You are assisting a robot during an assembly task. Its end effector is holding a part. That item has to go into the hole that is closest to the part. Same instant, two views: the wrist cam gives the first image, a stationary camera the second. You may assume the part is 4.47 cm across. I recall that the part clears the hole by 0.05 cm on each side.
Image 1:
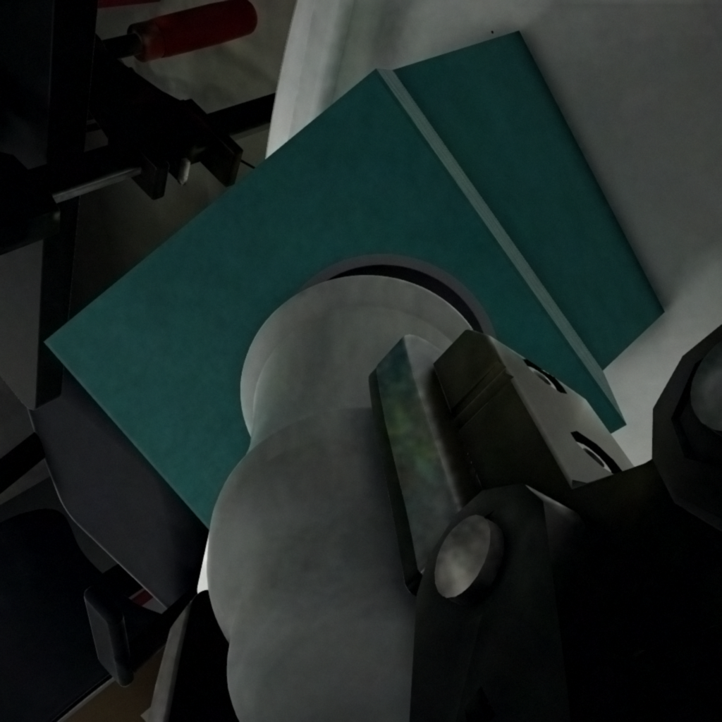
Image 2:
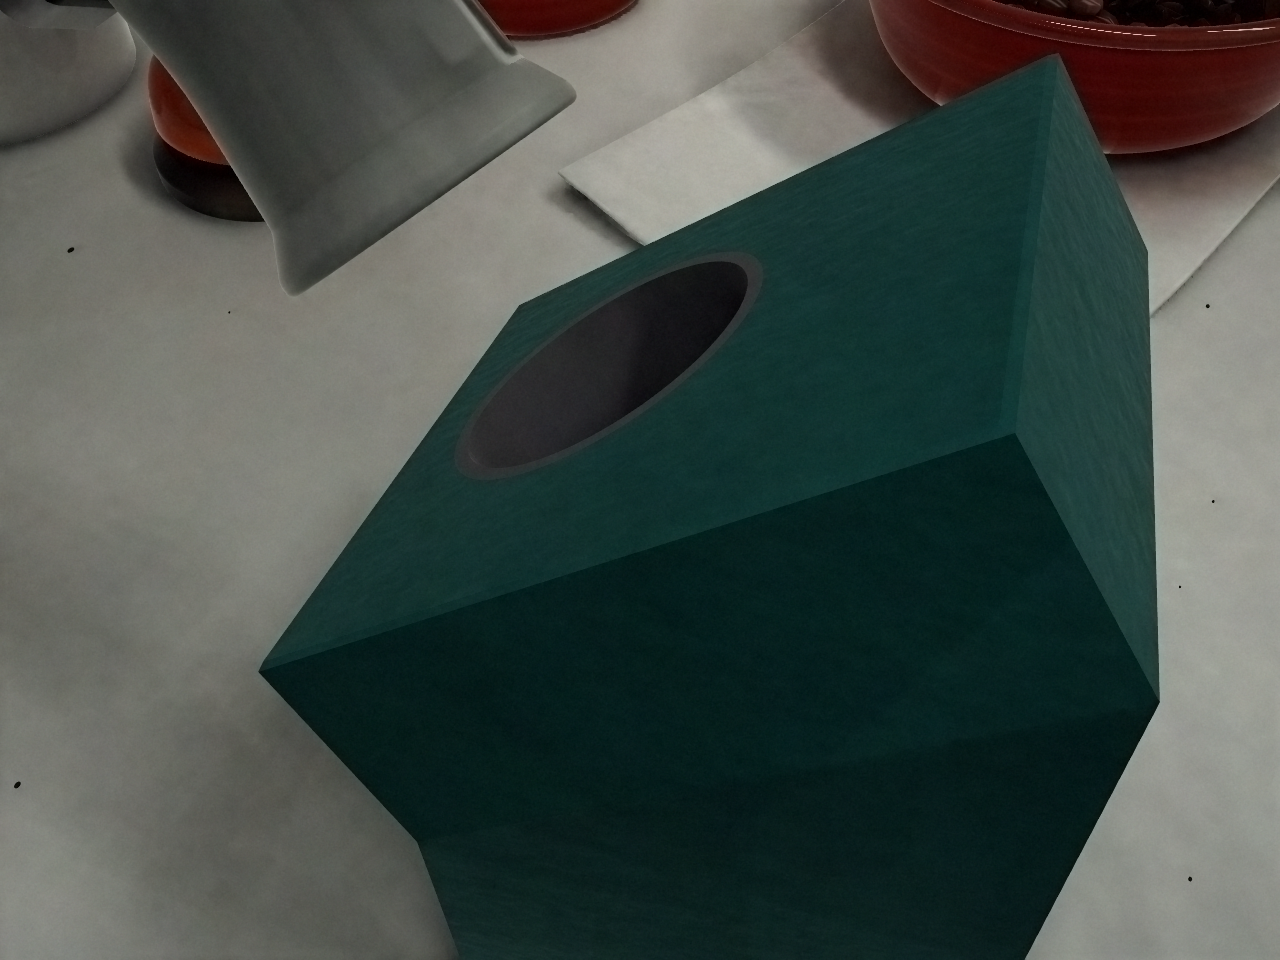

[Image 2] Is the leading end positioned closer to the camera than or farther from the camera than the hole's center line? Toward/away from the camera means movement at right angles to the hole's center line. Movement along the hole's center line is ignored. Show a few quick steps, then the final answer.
Image 2: leading end at (435, 199), hole at (603, 360)
Image 1: leading end at (366, 393), hole at (384, 366)
Let g be the gap along the axis, d the offset away from image 2's camera, and s the offset to the right in image 2
s ≈ -6.2 mm
In image 2 it looks 29.0 mm out along the axis: 0.95 g + 0.31 d + 0.01 s = 29.0
In image 1 it looks -1.7 mm across the axis (right is positive): 1.0 d - 0.05 s = -1.7
Solving: g = 31.2 mm, d = -2.0 mm
Answer: closer
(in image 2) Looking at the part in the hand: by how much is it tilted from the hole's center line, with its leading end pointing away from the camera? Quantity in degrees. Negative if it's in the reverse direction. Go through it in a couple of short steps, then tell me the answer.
If it were straight, the part would be seen about 82° from end-on
It's seen about 90° from end-on
Its rear end leans 90 - 82 = 8° farther from the camera, so its leading end points closer to the camera
Answer: -8
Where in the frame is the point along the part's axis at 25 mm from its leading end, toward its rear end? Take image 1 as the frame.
(366, 464)
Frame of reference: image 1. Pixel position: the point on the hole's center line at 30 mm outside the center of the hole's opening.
(367, 423)
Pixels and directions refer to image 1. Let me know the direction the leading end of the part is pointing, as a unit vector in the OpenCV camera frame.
[0.00, -0.39, 0.92]
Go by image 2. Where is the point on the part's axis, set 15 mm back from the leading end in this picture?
(364, 97)
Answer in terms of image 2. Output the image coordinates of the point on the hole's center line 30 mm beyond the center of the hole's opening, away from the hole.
(479, 177)
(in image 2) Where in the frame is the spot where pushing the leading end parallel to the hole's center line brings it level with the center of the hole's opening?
(569, 389)
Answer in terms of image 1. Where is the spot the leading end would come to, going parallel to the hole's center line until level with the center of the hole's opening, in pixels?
(384, 338)
